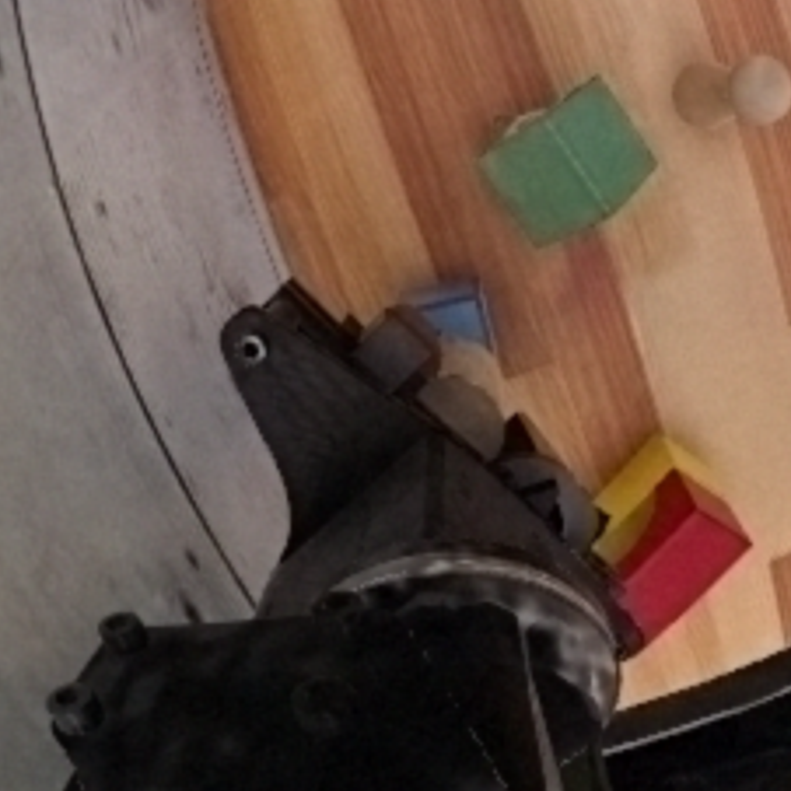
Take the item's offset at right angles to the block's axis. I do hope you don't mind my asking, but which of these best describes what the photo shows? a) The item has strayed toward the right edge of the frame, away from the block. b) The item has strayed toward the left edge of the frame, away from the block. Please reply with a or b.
a

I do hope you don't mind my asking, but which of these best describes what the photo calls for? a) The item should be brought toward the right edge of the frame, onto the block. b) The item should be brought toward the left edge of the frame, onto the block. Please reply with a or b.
b
